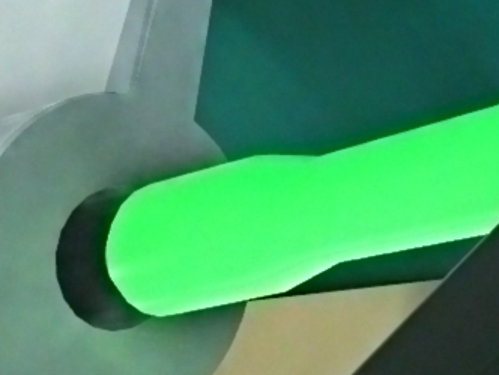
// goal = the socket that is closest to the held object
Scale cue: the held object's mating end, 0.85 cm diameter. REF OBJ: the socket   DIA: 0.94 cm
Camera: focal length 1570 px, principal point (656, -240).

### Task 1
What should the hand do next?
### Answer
Swing the held object's tail end 4.1° towards the camera, pivoting on its leading end. Then push it straight in.
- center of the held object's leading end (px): (137, 254)
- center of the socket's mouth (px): (119, 257)
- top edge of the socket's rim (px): (112, 186)
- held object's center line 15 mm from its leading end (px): (289, 218)
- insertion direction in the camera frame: [-0.77, 0.29, 0.57]
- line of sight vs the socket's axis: 32.9°
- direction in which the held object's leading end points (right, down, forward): [-0.80, 0.31, 0.51]
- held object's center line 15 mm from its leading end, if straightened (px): (276, 228)
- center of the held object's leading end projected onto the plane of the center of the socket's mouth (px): (125, 256)
